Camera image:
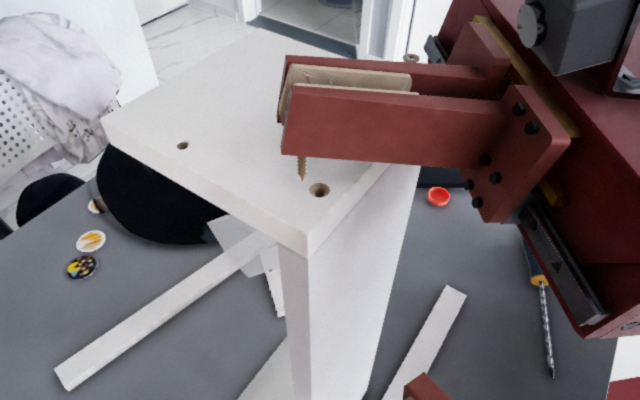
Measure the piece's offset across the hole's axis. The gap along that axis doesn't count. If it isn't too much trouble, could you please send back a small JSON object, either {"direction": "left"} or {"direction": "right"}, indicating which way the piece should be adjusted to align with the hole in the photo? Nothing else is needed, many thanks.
{"direction": "right"}
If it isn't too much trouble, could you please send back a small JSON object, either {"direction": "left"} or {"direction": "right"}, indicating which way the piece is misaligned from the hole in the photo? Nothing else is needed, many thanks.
{"direction": "left"}
